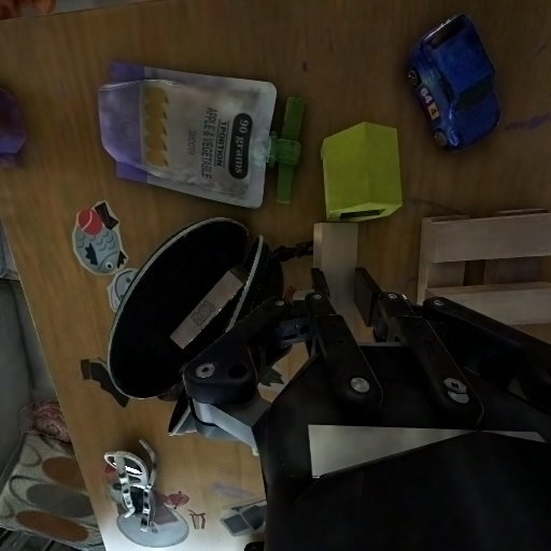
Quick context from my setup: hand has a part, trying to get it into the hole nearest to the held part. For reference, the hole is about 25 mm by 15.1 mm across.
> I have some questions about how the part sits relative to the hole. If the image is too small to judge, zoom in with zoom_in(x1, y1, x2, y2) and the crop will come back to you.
zoom_in(260, 150, 410, 300)
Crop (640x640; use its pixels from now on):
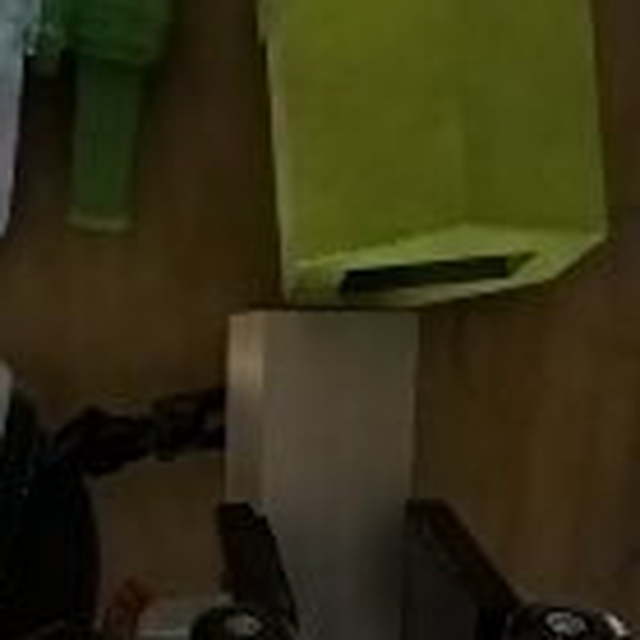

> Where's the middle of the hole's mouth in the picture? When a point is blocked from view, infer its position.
(431, 274)

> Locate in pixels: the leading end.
(321, 312)

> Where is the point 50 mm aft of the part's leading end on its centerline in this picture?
(310, 634)

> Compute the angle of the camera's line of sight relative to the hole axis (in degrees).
77°

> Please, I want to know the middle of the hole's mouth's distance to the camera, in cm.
16.6 cm

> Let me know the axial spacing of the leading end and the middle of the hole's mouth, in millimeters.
2.7 mm

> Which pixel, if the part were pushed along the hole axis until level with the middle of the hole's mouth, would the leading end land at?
(320, 295)

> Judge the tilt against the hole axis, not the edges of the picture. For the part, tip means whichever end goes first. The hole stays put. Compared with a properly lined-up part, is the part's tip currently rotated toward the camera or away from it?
The tip is rotated 9° toward the camera.

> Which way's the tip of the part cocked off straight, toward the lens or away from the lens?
Toward

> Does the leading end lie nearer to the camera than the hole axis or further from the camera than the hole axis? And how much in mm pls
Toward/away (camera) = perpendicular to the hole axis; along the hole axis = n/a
Can't tell exactly from this view: probably between 1.0 mm nearer and 12.0 mm further. A closer look or another angle would help.

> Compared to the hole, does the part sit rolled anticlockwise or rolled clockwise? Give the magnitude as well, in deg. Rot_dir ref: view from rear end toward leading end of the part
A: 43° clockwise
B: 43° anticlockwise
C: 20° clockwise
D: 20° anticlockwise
C

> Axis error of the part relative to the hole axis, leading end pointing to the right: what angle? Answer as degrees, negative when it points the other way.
6

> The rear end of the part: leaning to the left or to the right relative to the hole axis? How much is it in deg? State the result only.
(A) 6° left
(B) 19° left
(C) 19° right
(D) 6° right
A

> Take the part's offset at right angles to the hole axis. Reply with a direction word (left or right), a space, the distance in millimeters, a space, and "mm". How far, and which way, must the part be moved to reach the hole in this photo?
right 15.6 mm

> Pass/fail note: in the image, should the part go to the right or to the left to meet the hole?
To the right

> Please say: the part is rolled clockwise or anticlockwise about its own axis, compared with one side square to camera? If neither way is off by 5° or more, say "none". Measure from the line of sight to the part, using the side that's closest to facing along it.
Clockwise

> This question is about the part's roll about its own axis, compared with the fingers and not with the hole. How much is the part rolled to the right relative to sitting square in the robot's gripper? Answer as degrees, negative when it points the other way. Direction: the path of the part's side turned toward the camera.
15
